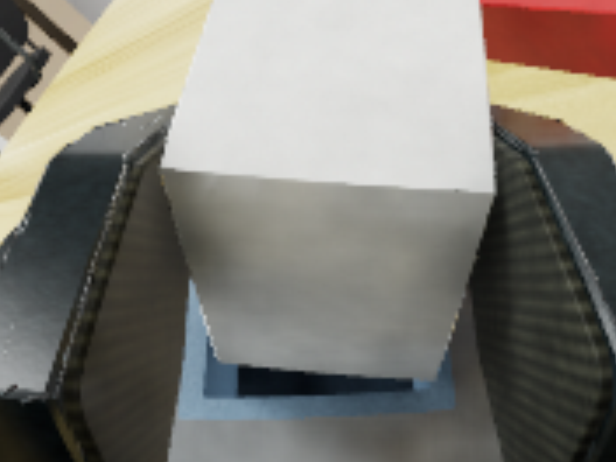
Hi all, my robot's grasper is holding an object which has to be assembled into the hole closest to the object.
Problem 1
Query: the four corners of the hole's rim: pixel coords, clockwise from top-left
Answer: (217, 220), (409, 210), (429, 388), (202, 397)
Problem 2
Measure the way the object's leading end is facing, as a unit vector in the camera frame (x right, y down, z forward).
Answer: [0.01, 0.70, 0.71]
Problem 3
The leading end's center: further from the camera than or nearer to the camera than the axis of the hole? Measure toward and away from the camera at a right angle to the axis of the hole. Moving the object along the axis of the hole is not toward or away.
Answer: further
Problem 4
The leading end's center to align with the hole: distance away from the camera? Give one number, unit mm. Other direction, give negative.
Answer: -1.4
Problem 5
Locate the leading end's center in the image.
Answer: (335, 280)
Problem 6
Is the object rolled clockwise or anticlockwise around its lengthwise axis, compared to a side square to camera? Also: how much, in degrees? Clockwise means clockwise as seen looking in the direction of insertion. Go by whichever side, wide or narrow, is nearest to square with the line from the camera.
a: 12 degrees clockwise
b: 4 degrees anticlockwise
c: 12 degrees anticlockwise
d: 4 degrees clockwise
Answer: d
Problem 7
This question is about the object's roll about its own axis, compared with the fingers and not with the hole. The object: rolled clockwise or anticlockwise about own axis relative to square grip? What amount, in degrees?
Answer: clockwise, 7 degrees
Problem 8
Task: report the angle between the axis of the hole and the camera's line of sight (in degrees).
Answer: 30 degrees
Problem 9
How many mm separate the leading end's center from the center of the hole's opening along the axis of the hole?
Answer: 2.5 mm
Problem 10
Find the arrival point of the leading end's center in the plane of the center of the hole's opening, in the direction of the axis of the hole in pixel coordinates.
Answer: (336, 288)
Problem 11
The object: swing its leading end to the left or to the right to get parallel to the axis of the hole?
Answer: right
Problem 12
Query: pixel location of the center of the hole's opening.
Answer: (313, 299)
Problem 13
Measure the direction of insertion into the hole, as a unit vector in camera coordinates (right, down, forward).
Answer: [0.06, 0.73, 0.68]
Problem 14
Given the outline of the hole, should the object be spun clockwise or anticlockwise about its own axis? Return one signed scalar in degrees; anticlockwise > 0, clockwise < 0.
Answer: 7
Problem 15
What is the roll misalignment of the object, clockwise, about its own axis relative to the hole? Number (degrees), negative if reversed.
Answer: 7
